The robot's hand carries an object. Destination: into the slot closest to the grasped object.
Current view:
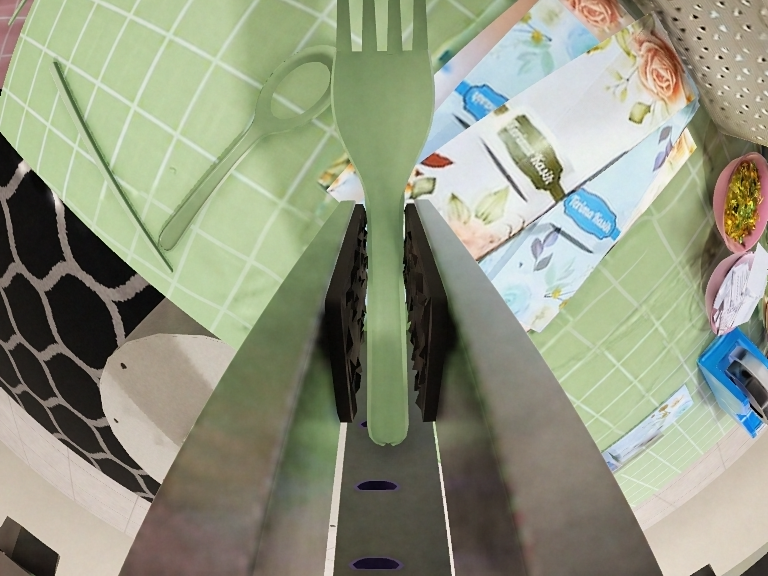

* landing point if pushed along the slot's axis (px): [388, 465]
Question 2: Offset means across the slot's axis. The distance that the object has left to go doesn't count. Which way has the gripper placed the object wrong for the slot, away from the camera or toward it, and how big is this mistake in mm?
Away from the camera, 9.9 mm.
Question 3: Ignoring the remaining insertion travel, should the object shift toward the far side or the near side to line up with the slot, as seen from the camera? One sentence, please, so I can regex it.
It should shift toward the near side.
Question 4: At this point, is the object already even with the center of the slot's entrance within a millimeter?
no
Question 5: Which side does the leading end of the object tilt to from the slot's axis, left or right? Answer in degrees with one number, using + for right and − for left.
0
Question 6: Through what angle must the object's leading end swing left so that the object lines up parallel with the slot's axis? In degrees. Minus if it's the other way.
0
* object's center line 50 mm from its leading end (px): [387, 344]
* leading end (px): [388, 443]
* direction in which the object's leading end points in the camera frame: [0.01, 0.88, 0.47]
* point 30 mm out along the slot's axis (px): [374, 442]
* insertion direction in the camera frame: [0.02, 0.89, 0.46]
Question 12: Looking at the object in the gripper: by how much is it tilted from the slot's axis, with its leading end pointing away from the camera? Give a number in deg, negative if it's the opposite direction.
1
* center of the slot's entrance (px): [377, 485]
